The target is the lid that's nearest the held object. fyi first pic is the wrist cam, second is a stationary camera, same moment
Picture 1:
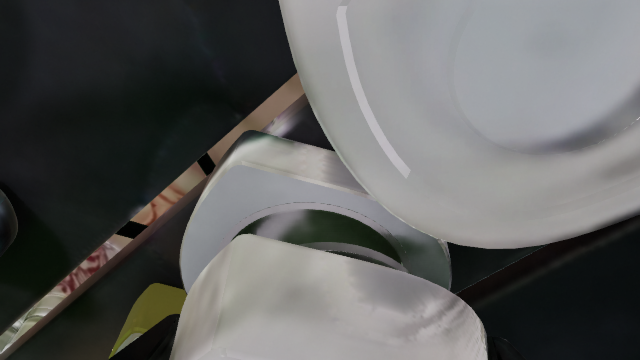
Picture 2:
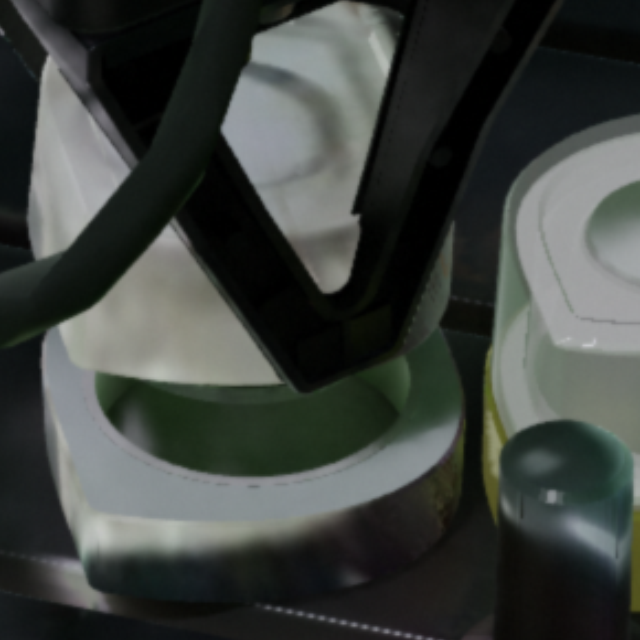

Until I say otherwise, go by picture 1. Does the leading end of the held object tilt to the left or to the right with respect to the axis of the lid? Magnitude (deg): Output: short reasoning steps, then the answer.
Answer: Leading end at x=332, y=305
10 mm back along its center line: x=329, y=350
If it were straight, that would be at x=329, y=347
The difference has a component of 0.4 px to the right
At about 5.52 px/mm, that's 0.4 / 5.52 = 0.1 mm
Its tail end leans asin(0.1 / 10) = 1° that way, so its leading end points to the left
Answer: left, 1 deg
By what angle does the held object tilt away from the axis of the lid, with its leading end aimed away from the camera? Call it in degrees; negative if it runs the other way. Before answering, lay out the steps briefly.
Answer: If it were straight, the held object would be seen about 48° from end-on
It's seen about 52° from end-on
Its tail end leans 52 - 48 = 4° further from the camera, so its leading end points nearer to the camera
Answer: -4
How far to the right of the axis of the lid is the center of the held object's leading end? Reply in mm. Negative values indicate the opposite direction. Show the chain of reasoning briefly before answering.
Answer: Leading end at x=332, y=305, lid at x=312, y=282
Gap along the axis ≈ 6.1 mm
Pushed straight in, it lands at x=334, y=283
Its miss has a component of 21.7 px to the right
Scale that way ≈ 4.88 px/mm
Offset = 21.7 / 4.88 = 4.4 mm
Answer: 4.4
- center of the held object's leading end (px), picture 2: x=232, y=317
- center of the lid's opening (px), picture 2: x=252, y=376
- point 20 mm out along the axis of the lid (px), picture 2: x=251, y=243
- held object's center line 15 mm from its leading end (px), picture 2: x=240, y=214
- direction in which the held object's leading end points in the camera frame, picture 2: [-0.07, 0.83, 0.55]
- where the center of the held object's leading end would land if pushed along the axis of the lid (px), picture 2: x=232, y=357
